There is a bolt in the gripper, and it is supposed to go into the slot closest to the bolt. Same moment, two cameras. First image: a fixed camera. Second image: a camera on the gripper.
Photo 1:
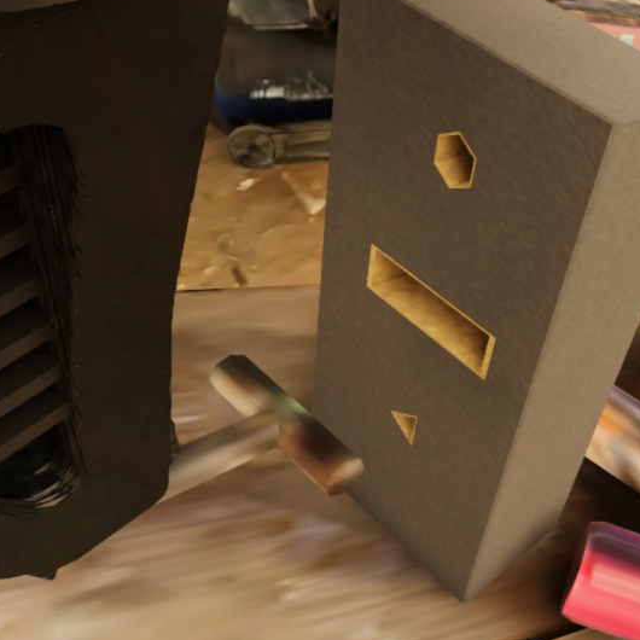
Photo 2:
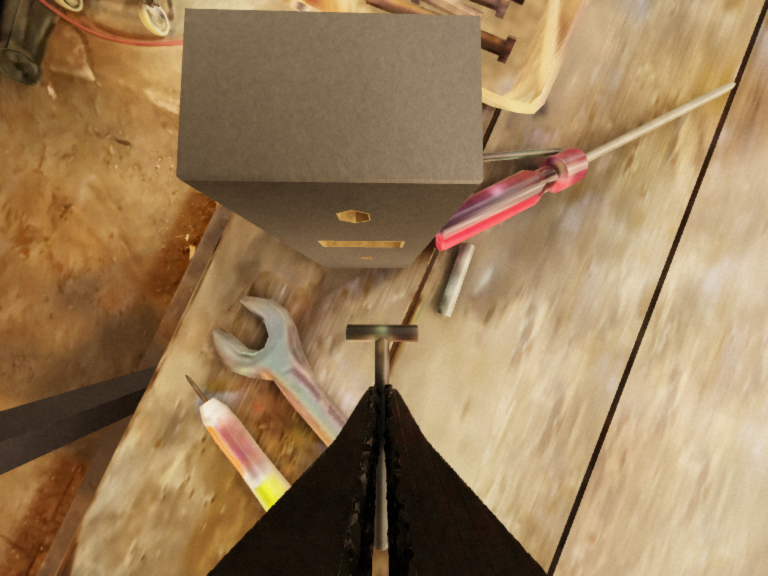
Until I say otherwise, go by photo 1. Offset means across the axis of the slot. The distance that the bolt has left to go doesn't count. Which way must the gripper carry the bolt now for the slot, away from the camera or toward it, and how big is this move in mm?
Away from the camera, 4 mm.
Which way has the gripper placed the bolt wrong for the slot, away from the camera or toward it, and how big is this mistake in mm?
Toward the camera, 4 mm.
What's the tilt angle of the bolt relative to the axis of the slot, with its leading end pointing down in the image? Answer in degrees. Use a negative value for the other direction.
1
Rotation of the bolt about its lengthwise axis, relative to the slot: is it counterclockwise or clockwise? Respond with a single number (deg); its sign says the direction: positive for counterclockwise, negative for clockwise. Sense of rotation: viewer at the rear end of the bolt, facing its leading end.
1
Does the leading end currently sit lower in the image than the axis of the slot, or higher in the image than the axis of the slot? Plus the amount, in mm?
8 mm lower
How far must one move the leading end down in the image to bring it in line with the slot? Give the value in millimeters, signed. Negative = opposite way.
-8
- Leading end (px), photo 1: [304, 413]
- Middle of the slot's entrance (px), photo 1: [427, 310]
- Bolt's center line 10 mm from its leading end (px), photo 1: [244, 440]
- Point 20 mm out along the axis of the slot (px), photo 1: [337, 347]
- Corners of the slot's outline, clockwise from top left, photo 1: [376, 248], [489, 335], [479, 374], [371, 287]
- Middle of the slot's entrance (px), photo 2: [362, 244]
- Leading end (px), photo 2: [382, 324]
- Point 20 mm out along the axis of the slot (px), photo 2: [361, 294]
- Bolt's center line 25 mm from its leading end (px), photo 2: [381, 389]
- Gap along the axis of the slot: 32 mm
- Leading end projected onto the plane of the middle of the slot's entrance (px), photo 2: [382, 245]
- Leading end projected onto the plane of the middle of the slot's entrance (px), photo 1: [455, 342]
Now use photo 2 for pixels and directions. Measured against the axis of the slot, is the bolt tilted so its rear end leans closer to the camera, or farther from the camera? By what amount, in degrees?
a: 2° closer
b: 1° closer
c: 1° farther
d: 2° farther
a
